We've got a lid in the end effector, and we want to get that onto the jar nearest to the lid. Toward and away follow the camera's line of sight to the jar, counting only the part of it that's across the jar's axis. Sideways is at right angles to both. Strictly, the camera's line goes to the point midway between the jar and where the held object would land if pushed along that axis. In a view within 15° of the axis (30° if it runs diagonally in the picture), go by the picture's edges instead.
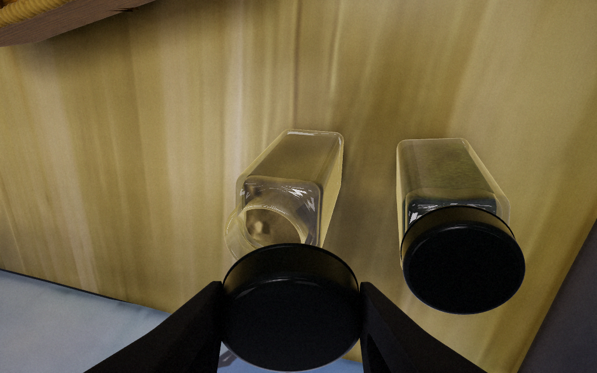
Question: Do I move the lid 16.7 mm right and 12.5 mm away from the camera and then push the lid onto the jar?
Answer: Not yet. That move goes the wrong way. Swing the lid's back end 15 degrees left, pivoting on its leading end. Shift the lid 16.7 mm left and 12.5 mm away from the camera. Then slide it straight on.
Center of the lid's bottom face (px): (290, 295)
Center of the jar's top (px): (264, 242)
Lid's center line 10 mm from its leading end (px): (290, 321)
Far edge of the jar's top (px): (251, 273)
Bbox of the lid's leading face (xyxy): [221, 242, 358, 338]
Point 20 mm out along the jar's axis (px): (247, 272)
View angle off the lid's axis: 48 degrees
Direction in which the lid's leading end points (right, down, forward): [-0.02, -0.51, 0.86]
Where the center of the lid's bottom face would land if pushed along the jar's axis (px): (311, 237)
